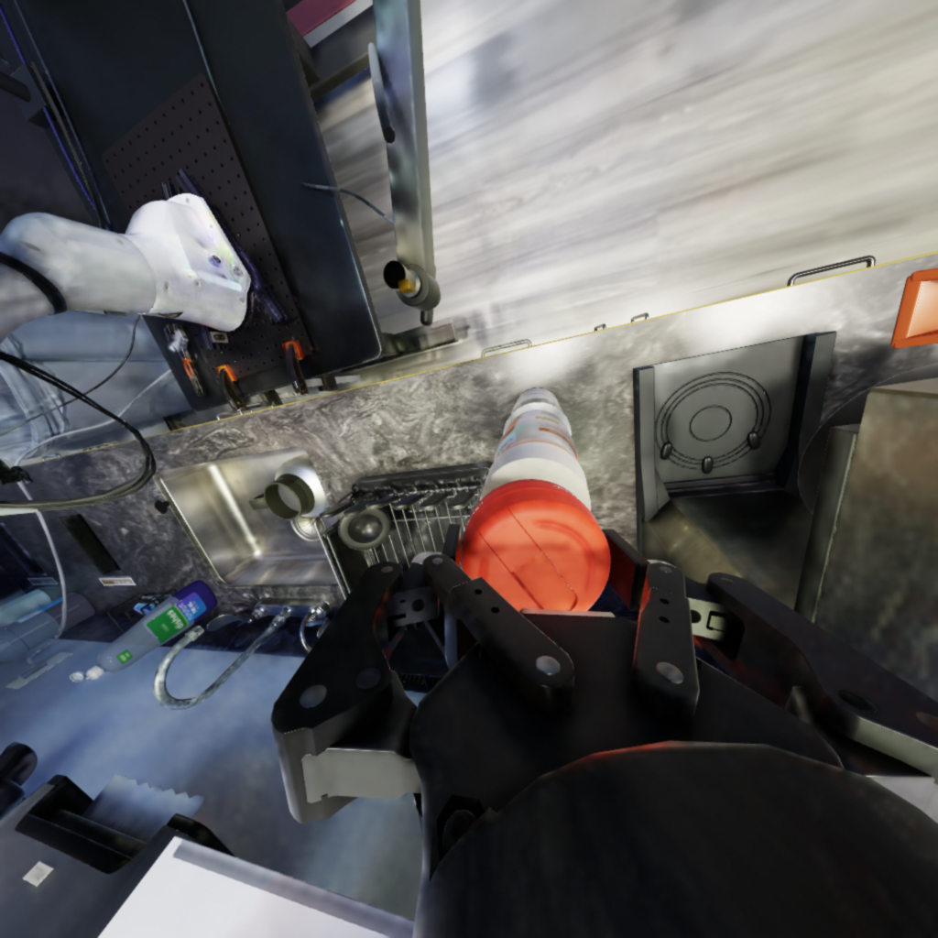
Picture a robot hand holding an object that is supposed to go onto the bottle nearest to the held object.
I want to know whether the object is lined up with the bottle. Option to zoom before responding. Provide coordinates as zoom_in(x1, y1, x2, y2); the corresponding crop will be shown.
zoom_in(420, 420, 650, 650)
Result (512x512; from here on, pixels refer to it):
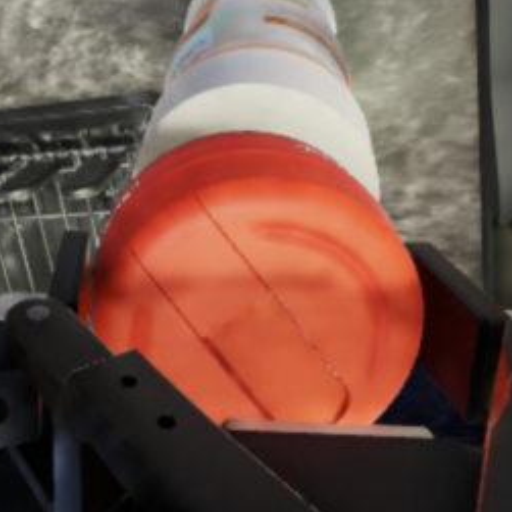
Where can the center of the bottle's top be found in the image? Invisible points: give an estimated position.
(249, 201)
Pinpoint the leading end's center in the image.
(236, 266)
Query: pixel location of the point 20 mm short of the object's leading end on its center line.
(250, 311)
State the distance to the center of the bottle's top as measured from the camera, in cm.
17.8 cm
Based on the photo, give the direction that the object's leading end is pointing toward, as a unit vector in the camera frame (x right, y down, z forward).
[0.03, -0.28, 0.96]
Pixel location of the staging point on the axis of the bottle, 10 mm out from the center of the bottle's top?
(248, 221)
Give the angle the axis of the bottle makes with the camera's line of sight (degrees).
29
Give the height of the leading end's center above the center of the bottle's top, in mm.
12.1
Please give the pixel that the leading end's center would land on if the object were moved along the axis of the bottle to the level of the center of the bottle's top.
(237, 241)
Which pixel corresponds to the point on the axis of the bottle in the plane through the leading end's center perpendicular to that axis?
(248, 225)
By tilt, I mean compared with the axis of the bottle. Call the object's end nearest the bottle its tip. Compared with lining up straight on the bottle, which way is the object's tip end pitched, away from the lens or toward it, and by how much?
Away from the lens, 5°
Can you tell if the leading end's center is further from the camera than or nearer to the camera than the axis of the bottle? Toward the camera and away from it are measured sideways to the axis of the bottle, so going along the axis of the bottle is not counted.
Further
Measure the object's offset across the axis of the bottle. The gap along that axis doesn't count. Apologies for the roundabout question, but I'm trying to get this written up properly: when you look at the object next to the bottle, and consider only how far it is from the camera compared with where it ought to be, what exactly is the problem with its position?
It's too far from the camera
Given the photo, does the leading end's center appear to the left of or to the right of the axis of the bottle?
Left
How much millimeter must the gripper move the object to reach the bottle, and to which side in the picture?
2.7 mm to the right
